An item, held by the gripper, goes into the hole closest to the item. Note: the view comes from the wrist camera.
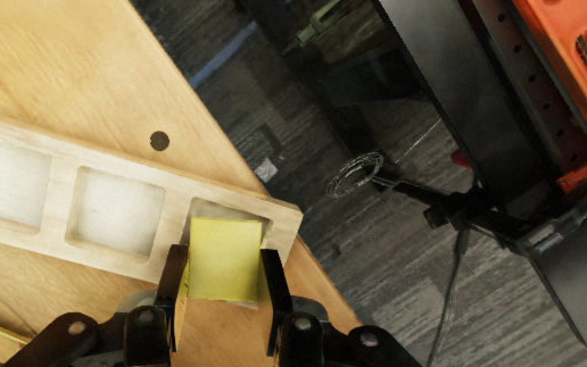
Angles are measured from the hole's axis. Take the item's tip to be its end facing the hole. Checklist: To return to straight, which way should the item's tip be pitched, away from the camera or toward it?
The tip should be pitched 14° toward the camera.
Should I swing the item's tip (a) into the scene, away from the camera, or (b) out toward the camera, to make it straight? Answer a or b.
b
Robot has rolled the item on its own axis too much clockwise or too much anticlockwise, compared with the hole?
anticlockwise
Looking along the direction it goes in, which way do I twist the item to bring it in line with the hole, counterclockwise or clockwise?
Twist it 13° clockwise.
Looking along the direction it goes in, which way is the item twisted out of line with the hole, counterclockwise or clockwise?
It's twisted 13° counterclockwise out of line.
